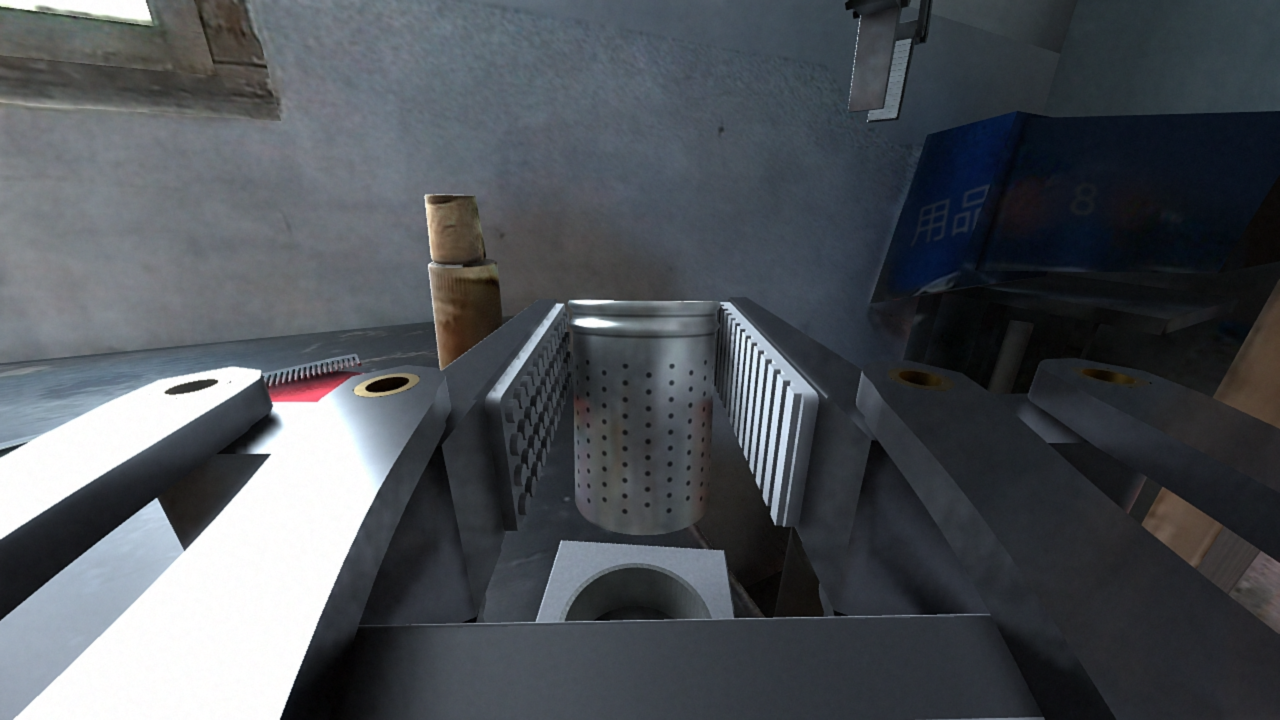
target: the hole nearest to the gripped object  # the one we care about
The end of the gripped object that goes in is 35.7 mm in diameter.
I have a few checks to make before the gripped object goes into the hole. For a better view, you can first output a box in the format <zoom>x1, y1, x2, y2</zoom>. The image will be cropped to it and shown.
<zoom>350, 170, 900, 720</zoom>
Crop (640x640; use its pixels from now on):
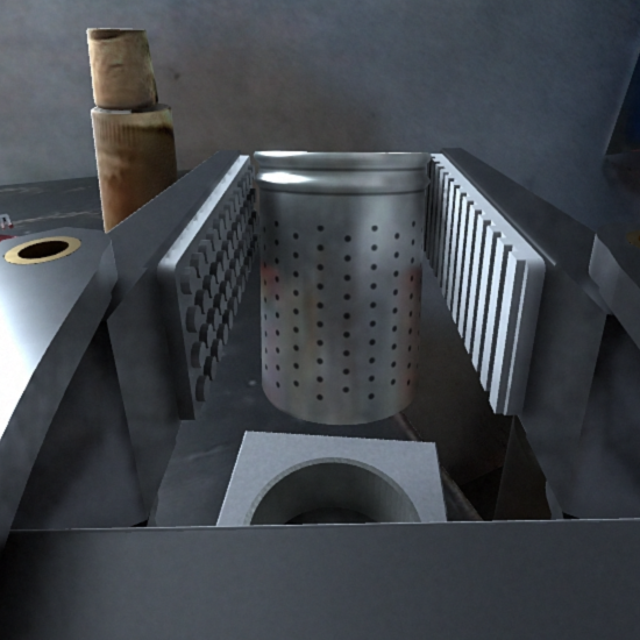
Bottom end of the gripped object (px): [340, 386]
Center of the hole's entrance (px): [332, 532]
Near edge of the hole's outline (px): [330, 630]
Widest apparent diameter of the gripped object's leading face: 154 px
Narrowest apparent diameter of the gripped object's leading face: 74 px
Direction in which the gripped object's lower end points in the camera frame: [-0.01, 0.99, 0.14]
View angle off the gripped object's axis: 62.9°
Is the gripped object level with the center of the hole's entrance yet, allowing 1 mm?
No
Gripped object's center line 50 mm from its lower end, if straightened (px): [344, 179]
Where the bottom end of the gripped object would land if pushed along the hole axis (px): [337, 500]
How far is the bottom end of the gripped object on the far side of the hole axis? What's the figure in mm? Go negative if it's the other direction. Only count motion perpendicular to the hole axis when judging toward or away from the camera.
8.8
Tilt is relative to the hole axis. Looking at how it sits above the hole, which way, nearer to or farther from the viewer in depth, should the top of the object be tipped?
Toward the viewer
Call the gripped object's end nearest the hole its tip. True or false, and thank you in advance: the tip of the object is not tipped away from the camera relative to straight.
True
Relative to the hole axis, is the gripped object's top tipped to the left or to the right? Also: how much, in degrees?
Left, 0.4°
